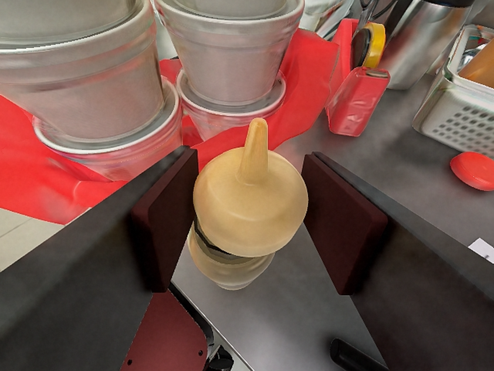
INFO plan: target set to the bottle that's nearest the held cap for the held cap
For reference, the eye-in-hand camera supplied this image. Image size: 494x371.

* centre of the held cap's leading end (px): [249, 206]
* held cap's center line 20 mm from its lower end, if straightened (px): [253, 180]
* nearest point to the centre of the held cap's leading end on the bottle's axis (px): [233, 205]
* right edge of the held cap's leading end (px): [298, 209]

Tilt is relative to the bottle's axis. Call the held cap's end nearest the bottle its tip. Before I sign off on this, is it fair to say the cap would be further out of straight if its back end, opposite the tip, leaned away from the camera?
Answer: Yes

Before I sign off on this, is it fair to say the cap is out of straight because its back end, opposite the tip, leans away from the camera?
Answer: Yes
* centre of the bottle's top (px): [233, 212]
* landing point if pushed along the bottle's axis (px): [248, 213]
